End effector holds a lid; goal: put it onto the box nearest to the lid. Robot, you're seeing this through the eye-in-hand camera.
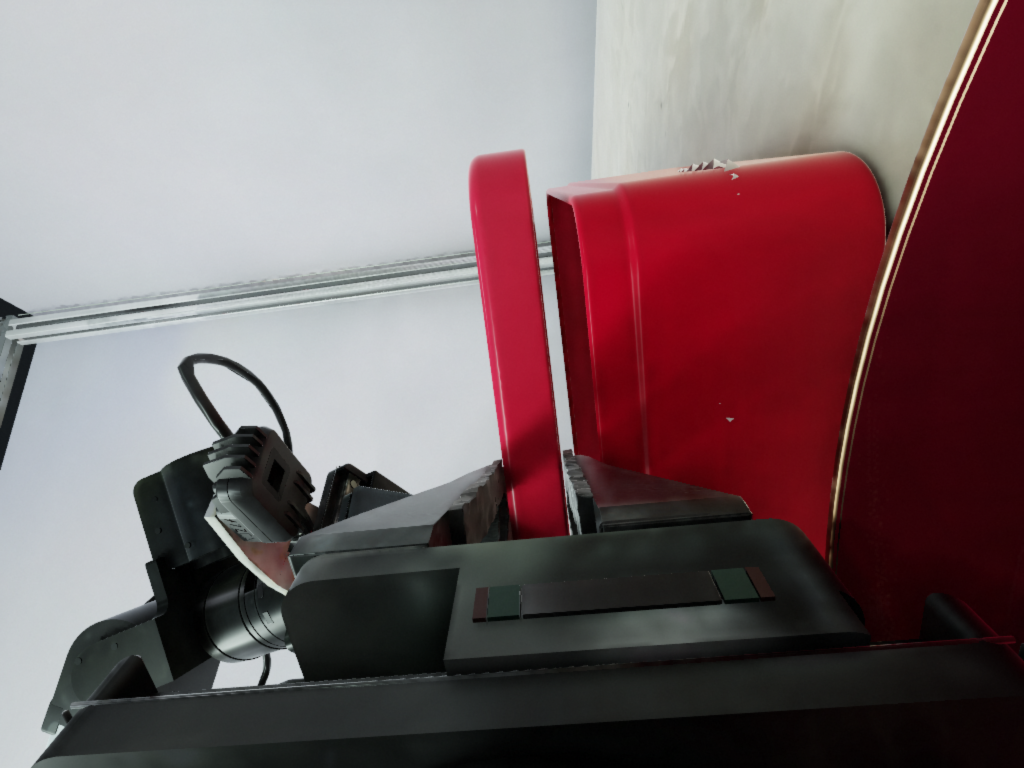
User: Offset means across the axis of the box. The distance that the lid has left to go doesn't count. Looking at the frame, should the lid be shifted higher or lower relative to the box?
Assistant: Lower
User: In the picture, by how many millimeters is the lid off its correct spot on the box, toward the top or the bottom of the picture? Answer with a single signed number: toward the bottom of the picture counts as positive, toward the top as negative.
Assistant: -1.7 mm
